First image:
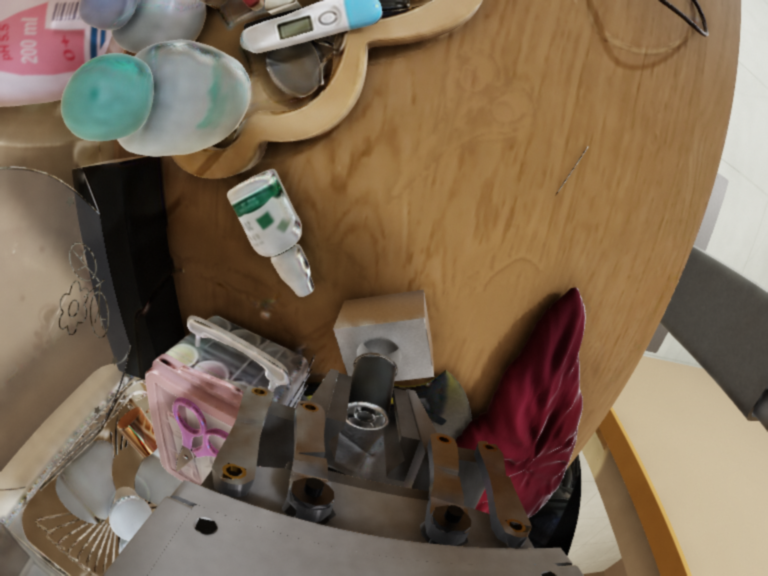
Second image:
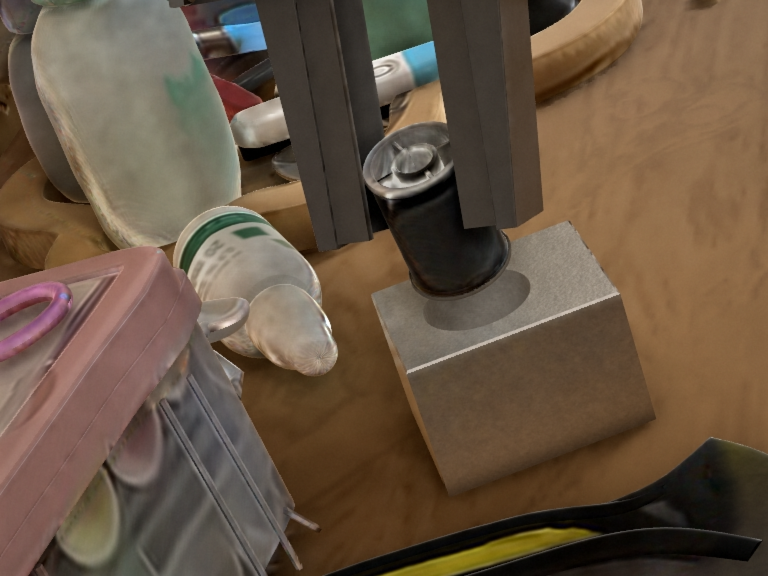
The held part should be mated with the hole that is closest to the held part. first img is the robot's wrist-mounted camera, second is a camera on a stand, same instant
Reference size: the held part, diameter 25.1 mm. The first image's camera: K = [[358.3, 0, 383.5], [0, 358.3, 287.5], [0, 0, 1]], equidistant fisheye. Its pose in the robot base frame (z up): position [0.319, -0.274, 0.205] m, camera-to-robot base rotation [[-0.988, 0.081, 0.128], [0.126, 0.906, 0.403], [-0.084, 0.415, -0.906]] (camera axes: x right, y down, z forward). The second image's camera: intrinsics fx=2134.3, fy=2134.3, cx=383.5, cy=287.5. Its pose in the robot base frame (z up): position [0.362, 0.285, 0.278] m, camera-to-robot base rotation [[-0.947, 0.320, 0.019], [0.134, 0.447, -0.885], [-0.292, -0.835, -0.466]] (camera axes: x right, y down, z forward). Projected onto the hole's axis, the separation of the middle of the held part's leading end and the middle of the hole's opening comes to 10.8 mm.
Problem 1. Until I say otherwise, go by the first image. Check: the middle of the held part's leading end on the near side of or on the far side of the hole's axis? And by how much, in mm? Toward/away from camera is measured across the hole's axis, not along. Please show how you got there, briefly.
The first image: leading end at (375, 367), hole at (378, 356)
The second image: leading end at (460, 262), hole at (476, 299)
Let g be the gap along the axis, d the offset away from the first image's camera, and s the offset to the right in the first image
s ≈ -0.8 mm
In the first image it looks 6.8 mm out along the axis: 0.59 g + 0.81 d = 6.8
In the second image it looks 9.3 mm out along the axis: 0.88 g - 0.47 d - 0.12 s = 9.3
Solving: g = 10.8 mm, d = 0.6 mm
So: 0.6 mm to the far side
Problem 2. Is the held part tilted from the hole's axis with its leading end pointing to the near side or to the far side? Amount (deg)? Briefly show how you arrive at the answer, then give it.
Leading end at (375, 367)
30 mm back along its center line: (366, 412)
If it were straight, that would be at (369, 404)
The difference has a component of 9.3 px to the far side
At about 1.41 px/mm, that's 9.3 / 1.41 = 6.6 mm
Its rear end leans asin(6.6 / 30) = 13° that way, so its leading end points to the near side
So: 13° to the near side
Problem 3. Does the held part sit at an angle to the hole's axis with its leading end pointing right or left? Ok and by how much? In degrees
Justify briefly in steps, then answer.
Leading end at (375, 367)
30 mm back along its center line: (366, 412)
If it were straight, that would be at (369, 404)
The difference has a component of 1.8 px left
At about 2.02 px/mm, that's 1.8 / 2.02 = 0.9 mm
Its rear end leans asin(0.9 / 30) = 2° that way, so its leading end points right
So: 2° right
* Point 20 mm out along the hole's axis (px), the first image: (375, 377)
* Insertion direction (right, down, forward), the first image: [0.08, -0.41, 0.91]
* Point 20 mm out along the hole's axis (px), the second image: (453, 227)
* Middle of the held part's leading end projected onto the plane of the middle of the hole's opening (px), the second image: (473, 301)
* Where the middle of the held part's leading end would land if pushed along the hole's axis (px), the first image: (377, 356)
